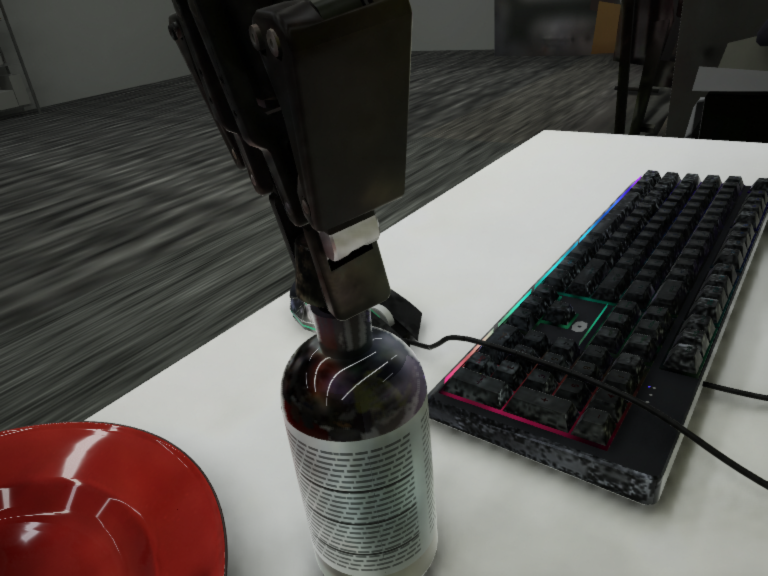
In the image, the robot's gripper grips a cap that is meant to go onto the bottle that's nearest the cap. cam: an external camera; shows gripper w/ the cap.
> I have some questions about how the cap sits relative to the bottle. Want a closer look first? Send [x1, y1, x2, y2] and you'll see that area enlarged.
[290, 240, 420, 370]
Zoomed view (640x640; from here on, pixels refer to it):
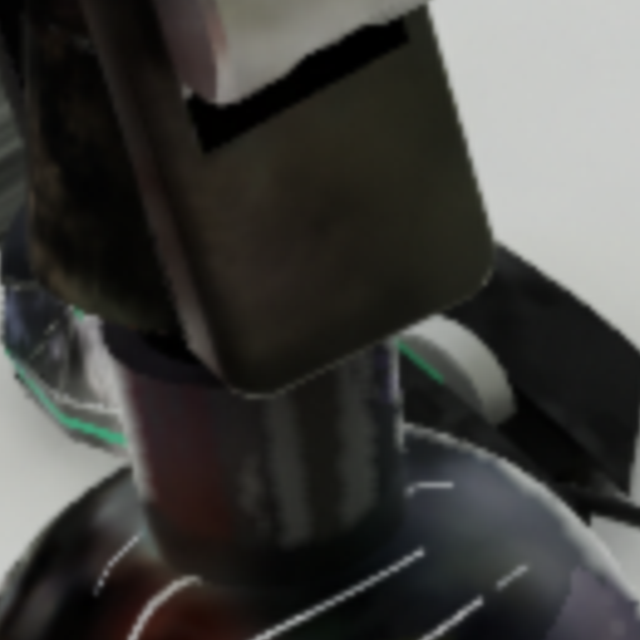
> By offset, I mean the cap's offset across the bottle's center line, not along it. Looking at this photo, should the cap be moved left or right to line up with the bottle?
It should be moved right.
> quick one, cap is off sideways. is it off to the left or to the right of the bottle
to the left
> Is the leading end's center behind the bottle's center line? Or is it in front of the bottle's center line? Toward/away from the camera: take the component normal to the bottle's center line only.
In front
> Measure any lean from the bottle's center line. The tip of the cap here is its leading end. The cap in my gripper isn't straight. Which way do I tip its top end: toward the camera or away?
Toward the camera.
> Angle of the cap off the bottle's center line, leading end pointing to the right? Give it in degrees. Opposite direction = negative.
-8
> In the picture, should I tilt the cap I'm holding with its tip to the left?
No
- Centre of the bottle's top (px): (246, 310)
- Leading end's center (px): (210, 259)
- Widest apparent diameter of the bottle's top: 295 px
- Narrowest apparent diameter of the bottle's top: 142 px
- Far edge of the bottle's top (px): (236, 242)
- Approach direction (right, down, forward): [0.09, 0.88, 0.47]
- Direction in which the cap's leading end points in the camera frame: [-0.04, 0.92, 0.40]
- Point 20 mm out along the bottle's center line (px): (211, 69)
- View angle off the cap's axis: 66°
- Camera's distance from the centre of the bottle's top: 21.7 cm
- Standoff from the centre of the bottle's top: 5 mm
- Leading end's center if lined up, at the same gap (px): (237, 246)
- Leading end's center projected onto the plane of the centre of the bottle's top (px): (220, 323)
